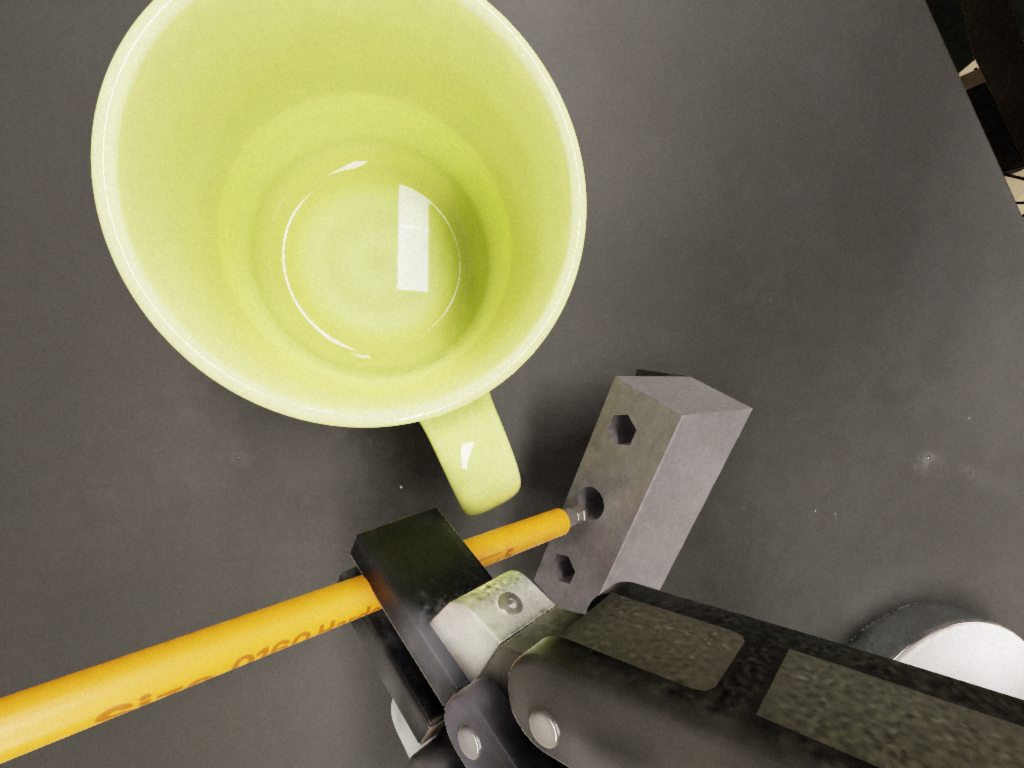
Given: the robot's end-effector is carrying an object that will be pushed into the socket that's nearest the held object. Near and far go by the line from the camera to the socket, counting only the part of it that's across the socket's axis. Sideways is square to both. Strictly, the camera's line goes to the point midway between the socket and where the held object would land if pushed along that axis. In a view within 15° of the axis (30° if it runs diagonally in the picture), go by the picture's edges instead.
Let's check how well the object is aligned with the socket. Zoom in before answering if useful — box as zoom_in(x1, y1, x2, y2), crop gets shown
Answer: zoom_in(510, 450, 610, 550)
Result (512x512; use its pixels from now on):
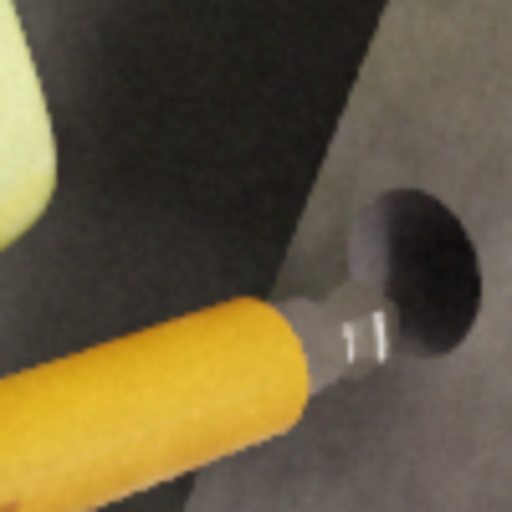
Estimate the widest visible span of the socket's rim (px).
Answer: 174 px
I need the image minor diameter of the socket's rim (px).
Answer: 127 px
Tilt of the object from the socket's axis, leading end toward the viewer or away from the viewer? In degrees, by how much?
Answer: Away, 1°
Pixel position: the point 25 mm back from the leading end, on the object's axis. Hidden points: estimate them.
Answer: [90, 428]
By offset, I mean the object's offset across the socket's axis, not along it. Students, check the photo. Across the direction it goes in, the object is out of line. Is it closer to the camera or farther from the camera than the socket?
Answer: Farther
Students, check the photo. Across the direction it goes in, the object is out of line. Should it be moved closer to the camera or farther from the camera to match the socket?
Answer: Closer
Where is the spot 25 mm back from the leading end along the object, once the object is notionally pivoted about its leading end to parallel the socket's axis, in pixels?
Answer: [79, 405]
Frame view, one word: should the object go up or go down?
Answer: up
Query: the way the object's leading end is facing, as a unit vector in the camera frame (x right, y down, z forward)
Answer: [0.72, -0.05, 0.70]
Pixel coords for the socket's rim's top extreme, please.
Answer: [388, 189]
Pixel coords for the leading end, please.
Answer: [375, 320]
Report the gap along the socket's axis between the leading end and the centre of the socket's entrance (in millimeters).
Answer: 0 mm
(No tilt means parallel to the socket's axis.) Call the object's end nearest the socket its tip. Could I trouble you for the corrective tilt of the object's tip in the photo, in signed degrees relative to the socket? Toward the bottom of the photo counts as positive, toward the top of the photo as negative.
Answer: +3°
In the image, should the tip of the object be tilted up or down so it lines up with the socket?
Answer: down
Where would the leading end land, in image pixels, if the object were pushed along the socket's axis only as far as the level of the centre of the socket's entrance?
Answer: [380, 319]
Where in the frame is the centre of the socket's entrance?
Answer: [413, 272]
